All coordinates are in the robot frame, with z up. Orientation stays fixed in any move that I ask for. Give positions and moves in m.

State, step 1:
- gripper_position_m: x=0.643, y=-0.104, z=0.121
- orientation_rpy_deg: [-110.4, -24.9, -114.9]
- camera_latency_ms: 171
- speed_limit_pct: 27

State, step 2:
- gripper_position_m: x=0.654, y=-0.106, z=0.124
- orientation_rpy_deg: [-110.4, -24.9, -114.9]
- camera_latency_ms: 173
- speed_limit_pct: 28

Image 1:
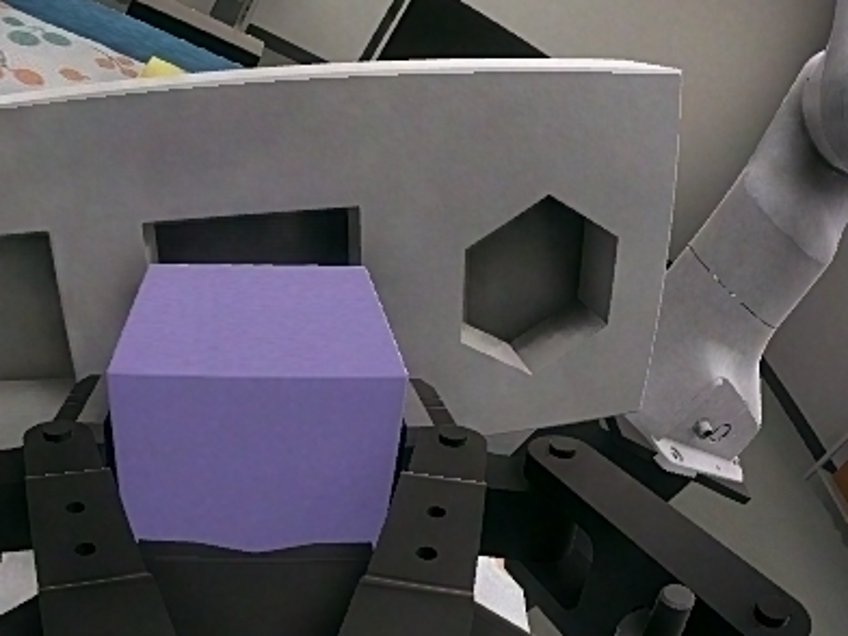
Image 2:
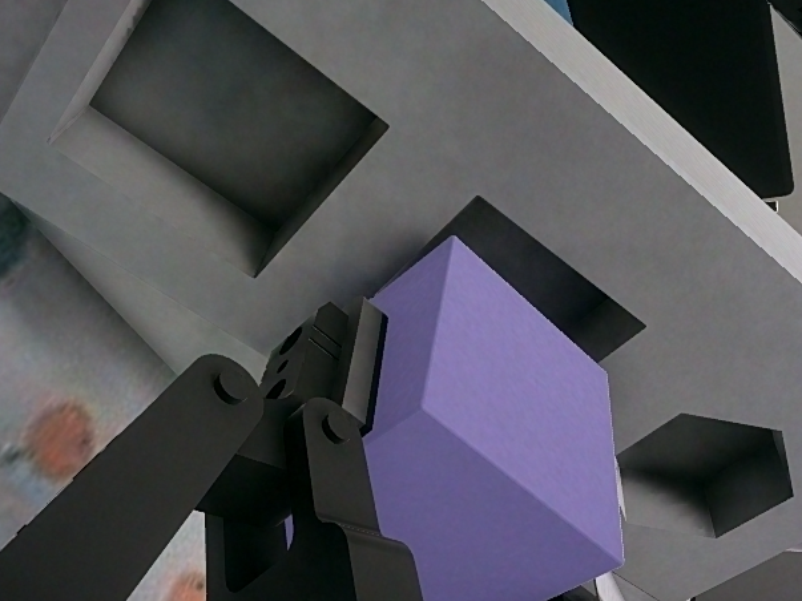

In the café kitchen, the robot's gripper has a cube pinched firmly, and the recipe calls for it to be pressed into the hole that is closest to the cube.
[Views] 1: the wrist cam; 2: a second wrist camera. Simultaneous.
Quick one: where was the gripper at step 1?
x=0.643, y=-0.104, z=0.121

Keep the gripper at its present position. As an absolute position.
x=0.654, y=-0.106, z=0.124
